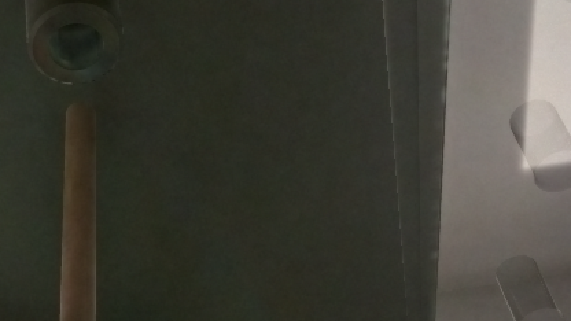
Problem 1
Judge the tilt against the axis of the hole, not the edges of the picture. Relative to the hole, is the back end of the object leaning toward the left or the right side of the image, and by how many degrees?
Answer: Toward the left side, 4 degrees
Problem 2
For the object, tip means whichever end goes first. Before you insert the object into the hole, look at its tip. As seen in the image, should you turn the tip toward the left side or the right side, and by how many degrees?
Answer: The left side, 4 degrees
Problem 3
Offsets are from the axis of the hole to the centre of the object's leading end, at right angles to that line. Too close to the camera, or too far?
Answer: Too far.
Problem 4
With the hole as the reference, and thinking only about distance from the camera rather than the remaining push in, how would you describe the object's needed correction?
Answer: Closer to the camera
